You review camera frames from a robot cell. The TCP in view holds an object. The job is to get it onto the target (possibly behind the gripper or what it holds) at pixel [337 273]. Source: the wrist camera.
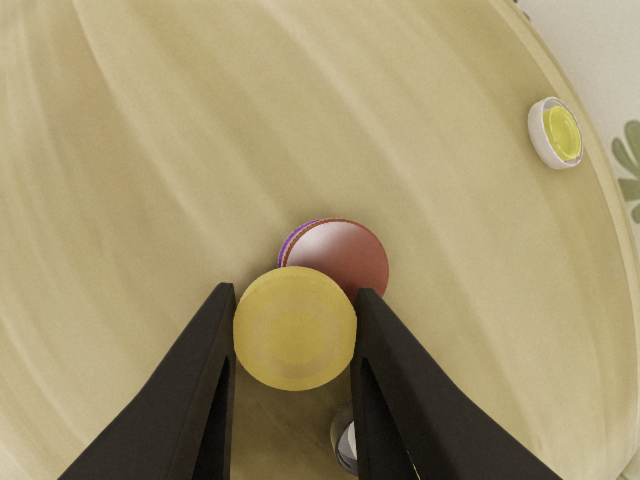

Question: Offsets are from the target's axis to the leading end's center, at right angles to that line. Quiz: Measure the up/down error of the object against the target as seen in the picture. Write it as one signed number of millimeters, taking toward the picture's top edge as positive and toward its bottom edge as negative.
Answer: -12.1 mm
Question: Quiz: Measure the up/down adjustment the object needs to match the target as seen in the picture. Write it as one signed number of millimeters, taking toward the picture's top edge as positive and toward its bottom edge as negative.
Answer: +12.1 mm
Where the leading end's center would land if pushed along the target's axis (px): (293, 319)
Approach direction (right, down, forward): [-0.13, 0.00, 0.99]
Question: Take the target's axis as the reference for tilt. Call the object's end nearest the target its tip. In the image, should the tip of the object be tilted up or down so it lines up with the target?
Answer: down
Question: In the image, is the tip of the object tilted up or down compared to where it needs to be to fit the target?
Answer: up
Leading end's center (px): (294, 322)
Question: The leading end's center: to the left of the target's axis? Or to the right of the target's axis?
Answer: Left
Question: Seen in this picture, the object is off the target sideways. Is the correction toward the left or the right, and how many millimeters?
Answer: Toward the right, 11.6 mm
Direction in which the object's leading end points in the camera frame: [-0.12, -0.11, 0.99]
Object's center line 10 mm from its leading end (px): (295, 338)
